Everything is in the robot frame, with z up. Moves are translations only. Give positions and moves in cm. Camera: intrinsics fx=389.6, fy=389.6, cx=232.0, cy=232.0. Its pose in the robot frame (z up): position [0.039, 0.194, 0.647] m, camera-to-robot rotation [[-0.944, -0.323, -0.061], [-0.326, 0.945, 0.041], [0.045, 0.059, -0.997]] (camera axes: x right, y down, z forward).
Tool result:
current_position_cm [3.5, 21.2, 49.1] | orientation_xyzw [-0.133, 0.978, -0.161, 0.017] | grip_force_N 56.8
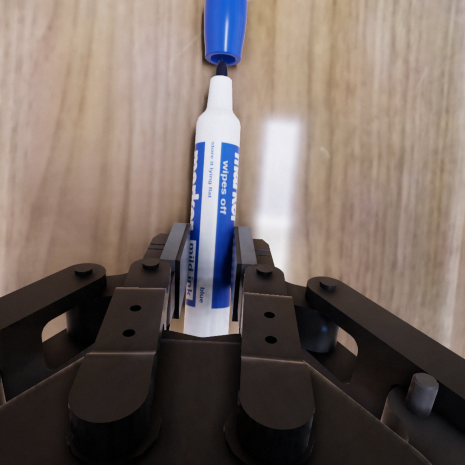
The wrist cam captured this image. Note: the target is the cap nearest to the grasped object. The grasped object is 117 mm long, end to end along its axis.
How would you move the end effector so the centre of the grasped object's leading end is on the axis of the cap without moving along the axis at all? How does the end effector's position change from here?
[-0.1, 0.0, -0.6]
